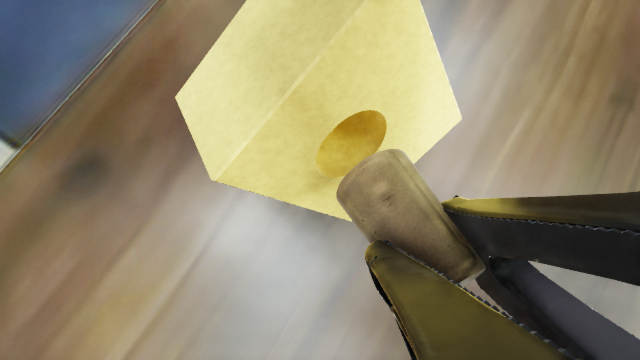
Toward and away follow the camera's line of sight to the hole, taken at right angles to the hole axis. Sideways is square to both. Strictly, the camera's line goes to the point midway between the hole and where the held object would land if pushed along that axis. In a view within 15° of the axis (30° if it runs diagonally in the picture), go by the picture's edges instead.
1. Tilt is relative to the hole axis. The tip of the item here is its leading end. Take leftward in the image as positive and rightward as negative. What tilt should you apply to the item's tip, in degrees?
4°
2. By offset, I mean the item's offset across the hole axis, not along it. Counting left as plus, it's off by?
1.9 mm
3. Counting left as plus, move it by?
-1.9 mm
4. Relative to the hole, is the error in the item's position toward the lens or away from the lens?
Toward the lens
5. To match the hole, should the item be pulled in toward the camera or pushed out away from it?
Pushed out
